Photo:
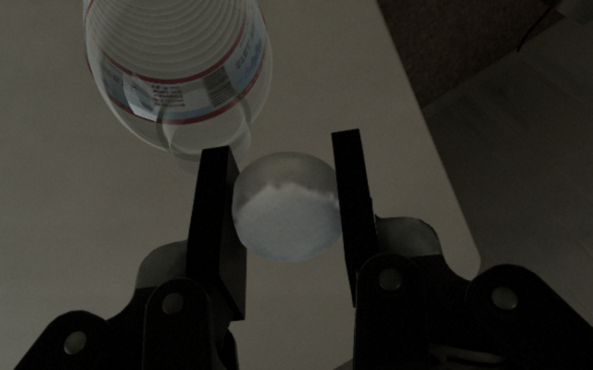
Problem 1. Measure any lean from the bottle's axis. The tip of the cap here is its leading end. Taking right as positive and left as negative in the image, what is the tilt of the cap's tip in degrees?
16°
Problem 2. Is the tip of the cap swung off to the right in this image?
Yes.
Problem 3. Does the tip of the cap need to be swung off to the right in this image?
No.
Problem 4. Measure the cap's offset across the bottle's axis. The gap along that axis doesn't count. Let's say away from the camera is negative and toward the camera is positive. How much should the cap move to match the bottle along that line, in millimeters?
+7.6 mm
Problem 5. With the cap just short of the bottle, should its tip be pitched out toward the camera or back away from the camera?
Out toward the camera
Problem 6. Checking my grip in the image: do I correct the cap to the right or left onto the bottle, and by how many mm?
Left, 14.1 mm
